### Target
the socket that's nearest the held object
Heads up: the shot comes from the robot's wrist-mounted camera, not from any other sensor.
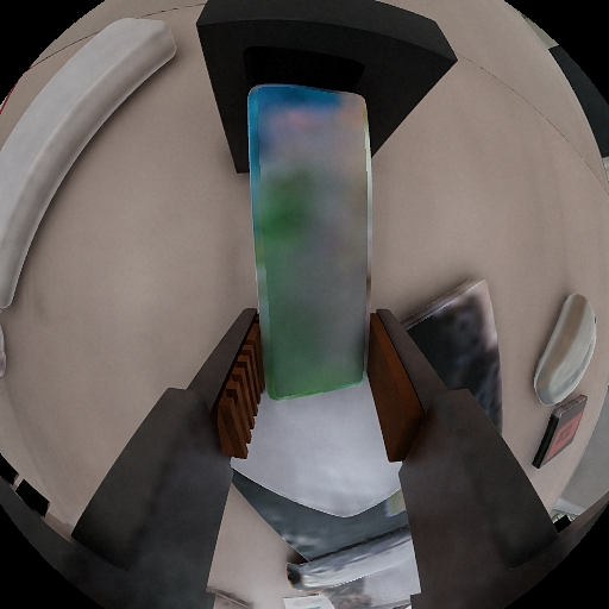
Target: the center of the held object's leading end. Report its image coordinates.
[305, 103]
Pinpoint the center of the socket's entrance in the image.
[302, 79]
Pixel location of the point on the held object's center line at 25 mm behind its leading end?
[309, 182]
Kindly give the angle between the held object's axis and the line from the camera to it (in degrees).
58
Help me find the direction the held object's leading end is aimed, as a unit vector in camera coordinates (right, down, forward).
[-0.04, -0.97, -0.23]
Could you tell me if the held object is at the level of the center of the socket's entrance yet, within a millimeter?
No
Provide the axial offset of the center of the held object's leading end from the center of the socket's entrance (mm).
5.8
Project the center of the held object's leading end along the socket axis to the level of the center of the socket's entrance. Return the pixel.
[304, 90]
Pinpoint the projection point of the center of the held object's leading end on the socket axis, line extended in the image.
[302, 92]
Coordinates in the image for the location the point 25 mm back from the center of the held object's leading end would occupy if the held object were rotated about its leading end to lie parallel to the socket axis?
[307, 177]
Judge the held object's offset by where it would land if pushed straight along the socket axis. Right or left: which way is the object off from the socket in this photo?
It's off to the right.
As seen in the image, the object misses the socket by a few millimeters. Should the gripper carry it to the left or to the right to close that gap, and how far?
To the left, 0.6 mm
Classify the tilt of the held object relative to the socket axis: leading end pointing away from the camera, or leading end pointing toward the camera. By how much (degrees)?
9 degrees toward
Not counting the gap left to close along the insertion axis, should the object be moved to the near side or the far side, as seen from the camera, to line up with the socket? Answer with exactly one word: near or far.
near
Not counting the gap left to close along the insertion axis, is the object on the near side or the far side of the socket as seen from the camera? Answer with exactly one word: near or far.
far
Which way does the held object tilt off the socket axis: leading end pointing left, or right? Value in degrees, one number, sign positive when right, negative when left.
-1
